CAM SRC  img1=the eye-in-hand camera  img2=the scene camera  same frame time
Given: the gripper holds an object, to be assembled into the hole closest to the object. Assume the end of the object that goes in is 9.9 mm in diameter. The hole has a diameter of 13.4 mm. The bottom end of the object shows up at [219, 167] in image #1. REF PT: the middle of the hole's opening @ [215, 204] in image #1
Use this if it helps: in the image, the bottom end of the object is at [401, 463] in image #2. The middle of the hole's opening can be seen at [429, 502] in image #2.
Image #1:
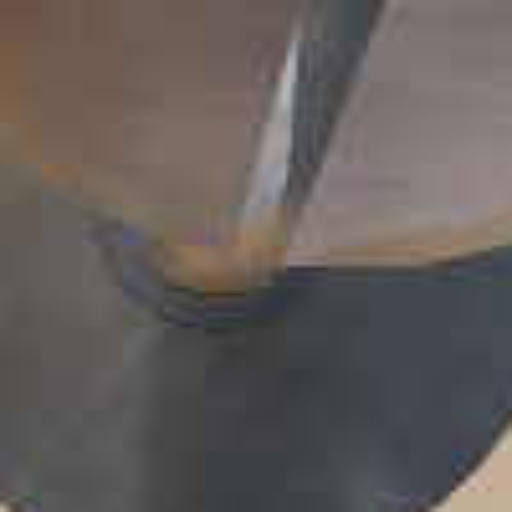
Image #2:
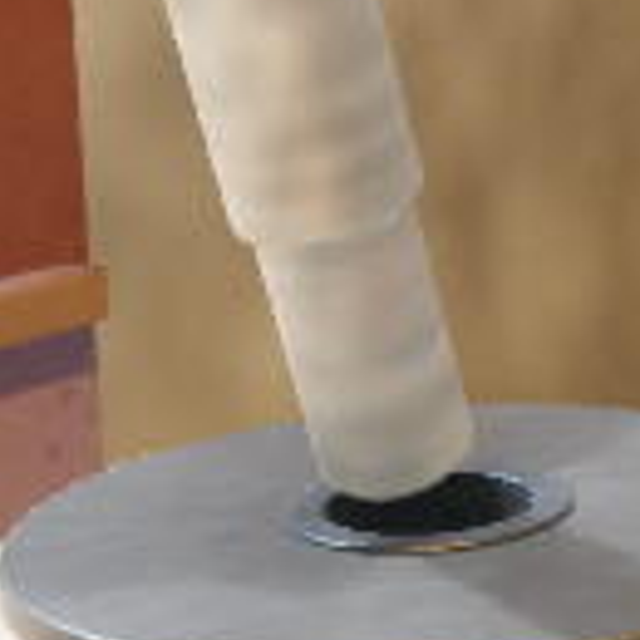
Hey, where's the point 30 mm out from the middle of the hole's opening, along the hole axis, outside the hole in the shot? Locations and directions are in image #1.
[214, 254]

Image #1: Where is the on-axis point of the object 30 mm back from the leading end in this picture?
[245, 53]

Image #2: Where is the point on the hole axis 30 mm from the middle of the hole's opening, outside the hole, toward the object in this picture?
[406, 45]

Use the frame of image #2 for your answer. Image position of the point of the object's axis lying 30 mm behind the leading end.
[281, 35]

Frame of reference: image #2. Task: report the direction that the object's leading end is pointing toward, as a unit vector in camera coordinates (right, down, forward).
[0.22, 0.92, 0.33]

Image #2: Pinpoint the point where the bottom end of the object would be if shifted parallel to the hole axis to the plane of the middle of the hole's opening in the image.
[403, 515]

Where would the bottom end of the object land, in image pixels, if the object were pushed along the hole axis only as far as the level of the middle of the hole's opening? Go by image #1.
[219, 163]

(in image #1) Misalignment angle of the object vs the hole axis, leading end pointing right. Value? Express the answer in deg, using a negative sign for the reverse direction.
-3

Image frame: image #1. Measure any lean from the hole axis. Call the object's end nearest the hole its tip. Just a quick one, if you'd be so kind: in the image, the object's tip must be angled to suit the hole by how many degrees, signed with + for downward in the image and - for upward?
-18°

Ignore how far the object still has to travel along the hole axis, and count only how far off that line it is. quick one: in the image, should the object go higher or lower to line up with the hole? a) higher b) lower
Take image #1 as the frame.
b

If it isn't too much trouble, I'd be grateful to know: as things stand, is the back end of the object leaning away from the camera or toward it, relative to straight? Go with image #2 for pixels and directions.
Toward

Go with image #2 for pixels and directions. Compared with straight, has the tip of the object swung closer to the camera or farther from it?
farther

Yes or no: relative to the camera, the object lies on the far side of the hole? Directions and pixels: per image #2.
No

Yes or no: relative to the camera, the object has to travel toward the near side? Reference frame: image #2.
No
